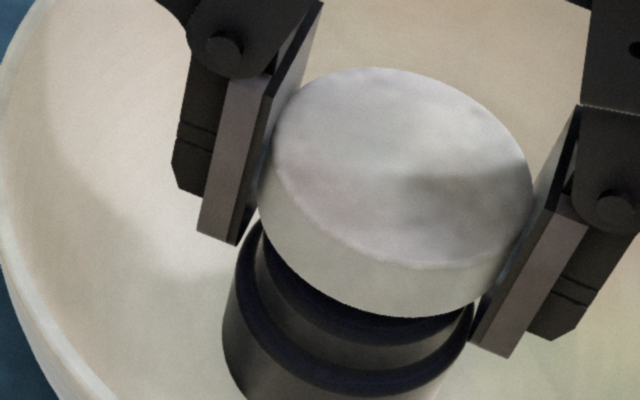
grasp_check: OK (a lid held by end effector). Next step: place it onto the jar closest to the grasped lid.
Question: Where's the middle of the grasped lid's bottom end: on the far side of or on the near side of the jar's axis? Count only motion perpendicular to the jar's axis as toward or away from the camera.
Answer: Far side
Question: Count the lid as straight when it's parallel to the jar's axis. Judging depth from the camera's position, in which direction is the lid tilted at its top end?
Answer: Away from the camera's position
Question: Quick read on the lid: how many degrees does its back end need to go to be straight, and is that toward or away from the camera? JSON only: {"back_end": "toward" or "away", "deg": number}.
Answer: {"back_end": "toward", "deg": 7}
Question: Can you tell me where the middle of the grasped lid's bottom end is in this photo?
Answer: (383, 214)
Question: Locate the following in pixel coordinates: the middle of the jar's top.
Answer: (373, 243)
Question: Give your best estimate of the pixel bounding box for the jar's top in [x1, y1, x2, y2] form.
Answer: [267, 155, 478, 338]
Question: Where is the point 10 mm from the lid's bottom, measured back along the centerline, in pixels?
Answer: (400, 170)
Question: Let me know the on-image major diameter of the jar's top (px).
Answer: 217 px
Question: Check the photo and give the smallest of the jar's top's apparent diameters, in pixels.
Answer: 173 px
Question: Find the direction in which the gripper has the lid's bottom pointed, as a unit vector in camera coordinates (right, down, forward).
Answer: [-0.23, 0.65, 0.72]
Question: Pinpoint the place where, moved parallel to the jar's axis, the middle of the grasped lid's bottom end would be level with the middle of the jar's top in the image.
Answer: (375, 234)
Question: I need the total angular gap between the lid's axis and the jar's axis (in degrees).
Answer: 7°
